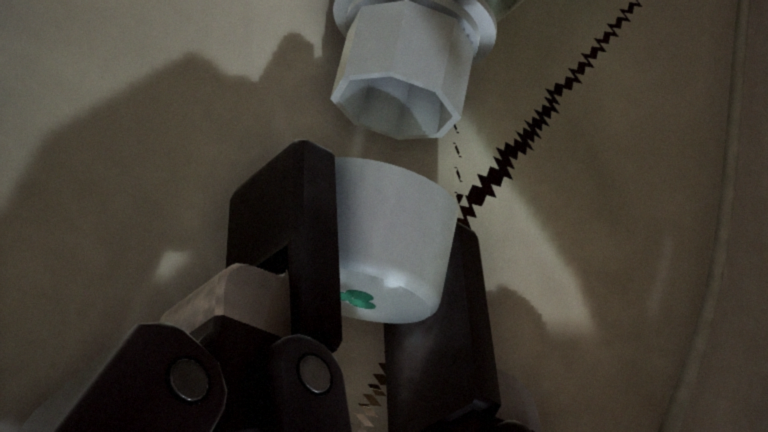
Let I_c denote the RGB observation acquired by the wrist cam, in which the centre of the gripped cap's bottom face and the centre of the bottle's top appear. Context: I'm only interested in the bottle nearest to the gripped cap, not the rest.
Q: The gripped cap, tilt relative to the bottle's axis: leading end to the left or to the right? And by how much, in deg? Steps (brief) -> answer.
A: Leading end at [376, 197]
10 mm back along its center line: [364, 248]
If it were straight, that would be at [364, 248]
The difference has a component of 0.5 px to the left
At about 5.67 px/mm, that's 0.5 / 5.67 = 0.1 mm
Its rear end leans asin(0.1 / 10) = 1° that way, so its leading end points to the right
Final answer: right, 1°

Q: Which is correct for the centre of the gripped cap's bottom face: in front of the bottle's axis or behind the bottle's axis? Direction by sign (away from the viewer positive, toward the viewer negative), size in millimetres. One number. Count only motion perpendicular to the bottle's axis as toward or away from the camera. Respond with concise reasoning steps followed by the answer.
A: Leading end at [376, 197], bottle at [394, 108]
Gap along the axis ≈ 17.4 mm
Pushed straight on, it lands at [395, 115]
Its miss has a component of 6.5 px away from the viewer
Scale that way ≈ 2.61 px/mm
Offset = 6.5 / 2.61 = 2.5 mm
Final answer: 2.5

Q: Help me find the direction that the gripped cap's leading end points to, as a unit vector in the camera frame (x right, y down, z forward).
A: [0.21, -0.90, 0.38]

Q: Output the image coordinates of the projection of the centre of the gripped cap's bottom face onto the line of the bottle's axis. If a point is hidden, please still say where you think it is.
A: [374, 191]
